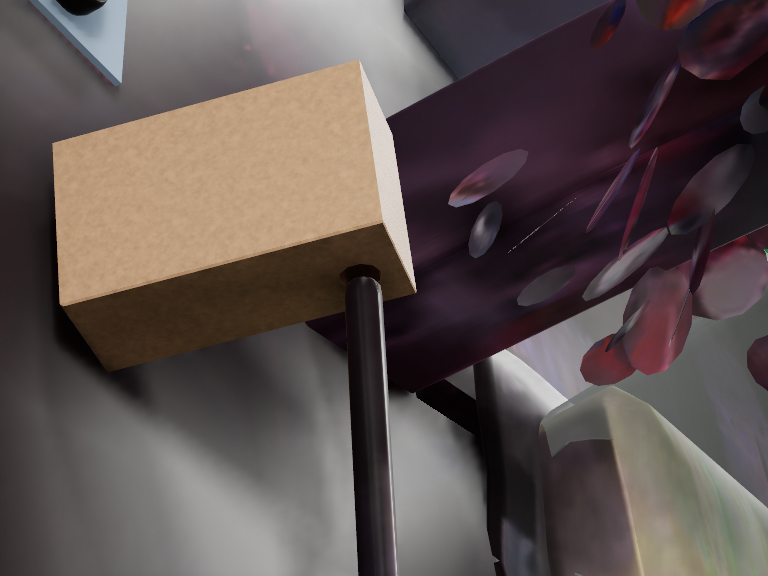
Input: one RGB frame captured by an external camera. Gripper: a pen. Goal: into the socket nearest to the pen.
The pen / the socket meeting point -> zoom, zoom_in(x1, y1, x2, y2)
zoom_in(270, 230, 450, 410)
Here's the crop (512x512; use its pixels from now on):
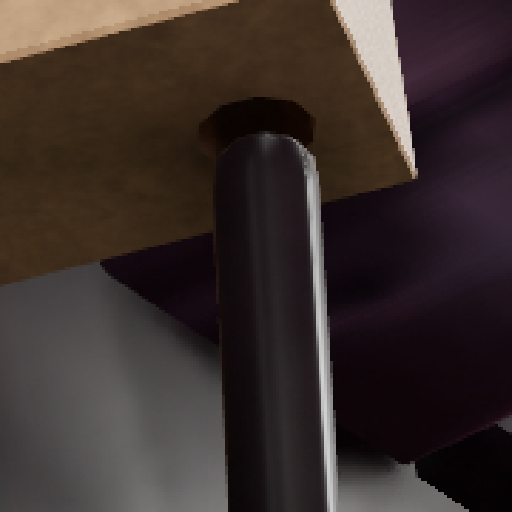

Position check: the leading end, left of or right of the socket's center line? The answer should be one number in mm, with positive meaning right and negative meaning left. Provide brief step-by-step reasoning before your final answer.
Leading end at (263, 157), socket at (256, 133)
Gap along the axis ≈ 2.1 mm
Pushed straight in, it lands at (261, 136)
Its miss has a component of 4.6 px right
Scale that way ≈ 12.25 px/mm
Offset = 4.6 / 12.25 = 0.4 mm
So: 0.4

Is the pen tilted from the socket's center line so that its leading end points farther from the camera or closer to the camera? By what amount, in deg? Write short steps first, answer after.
If it were straight, the pen would be seen about 54° from end-on
It's seen about 54° from end-on
Its rear end leans 54 - 54 = 0°
So: 0 deg
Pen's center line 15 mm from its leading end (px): (272, 307)
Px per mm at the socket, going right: 12.3
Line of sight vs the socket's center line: 54 deg
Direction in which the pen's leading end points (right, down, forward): [-0.05, -0.80, 0.59]
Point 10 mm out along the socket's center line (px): (269, 232)
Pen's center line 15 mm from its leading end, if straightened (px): (284, 307)
